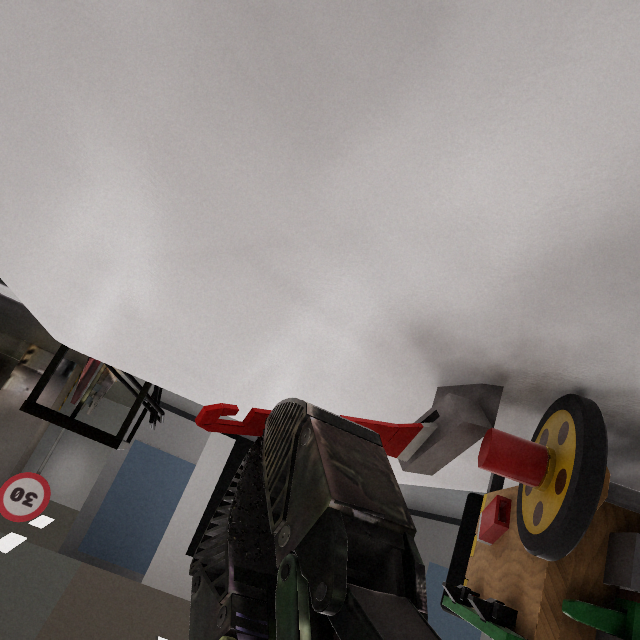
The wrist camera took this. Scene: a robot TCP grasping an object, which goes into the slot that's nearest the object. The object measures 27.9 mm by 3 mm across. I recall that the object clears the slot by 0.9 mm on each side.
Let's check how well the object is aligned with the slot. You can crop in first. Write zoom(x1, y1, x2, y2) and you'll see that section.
zoom(350, 380, 470, 500)
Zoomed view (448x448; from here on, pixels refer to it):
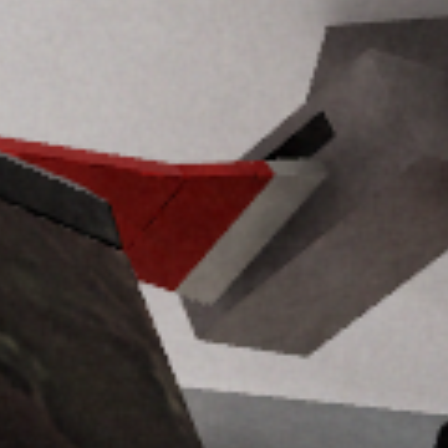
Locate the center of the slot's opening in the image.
(260, 180)
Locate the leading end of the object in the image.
(264, 232)
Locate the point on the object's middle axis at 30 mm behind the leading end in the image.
(141, 217)
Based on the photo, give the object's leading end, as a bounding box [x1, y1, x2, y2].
[200, 157, 330, 306]
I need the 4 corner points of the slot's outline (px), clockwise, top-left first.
(188, 222), (322, 109), (336, 136), (199, 248)
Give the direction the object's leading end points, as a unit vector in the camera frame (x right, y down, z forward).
[0.69, 0.24, 0.68]
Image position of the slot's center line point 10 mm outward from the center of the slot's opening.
(214, 169)
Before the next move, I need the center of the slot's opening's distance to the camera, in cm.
28.4 cm
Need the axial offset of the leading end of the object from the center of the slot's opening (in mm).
1.0 mm
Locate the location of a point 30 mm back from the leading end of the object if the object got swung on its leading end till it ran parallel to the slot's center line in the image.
(120, 202)
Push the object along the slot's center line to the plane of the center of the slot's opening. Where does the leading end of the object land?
(268, 233)
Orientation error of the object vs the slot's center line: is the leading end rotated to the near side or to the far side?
Far side
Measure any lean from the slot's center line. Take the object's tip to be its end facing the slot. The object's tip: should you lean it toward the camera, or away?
toward
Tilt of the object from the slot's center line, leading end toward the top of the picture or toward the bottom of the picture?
Up
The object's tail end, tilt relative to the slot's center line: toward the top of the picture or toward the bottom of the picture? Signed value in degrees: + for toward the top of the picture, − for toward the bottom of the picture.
-3
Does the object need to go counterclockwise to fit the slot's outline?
No
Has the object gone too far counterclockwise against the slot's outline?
Yes
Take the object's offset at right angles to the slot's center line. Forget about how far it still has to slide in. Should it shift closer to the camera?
No
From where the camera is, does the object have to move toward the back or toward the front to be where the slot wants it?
back
